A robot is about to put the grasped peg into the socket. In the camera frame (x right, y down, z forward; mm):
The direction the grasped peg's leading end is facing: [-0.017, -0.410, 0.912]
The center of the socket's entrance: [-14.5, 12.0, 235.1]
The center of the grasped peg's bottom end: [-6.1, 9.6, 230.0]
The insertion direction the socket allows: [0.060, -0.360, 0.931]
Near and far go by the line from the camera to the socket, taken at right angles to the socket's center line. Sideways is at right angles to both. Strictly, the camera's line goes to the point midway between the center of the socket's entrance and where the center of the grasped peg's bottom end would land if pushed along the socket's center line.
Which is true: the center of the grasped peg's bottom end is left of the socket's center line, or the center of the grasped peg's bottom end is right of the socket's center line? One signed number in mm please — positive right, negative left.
7.4
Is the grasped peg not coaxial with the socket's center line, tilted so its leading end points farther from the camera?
No
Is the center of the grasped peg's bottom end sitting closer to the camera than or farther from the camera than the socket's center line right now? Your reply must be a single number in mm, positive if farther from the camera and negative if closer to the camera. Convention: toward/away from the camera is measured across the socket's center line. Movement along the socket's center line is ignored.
-5.9
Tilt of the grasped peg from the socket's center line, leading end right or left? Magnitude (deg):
5° left
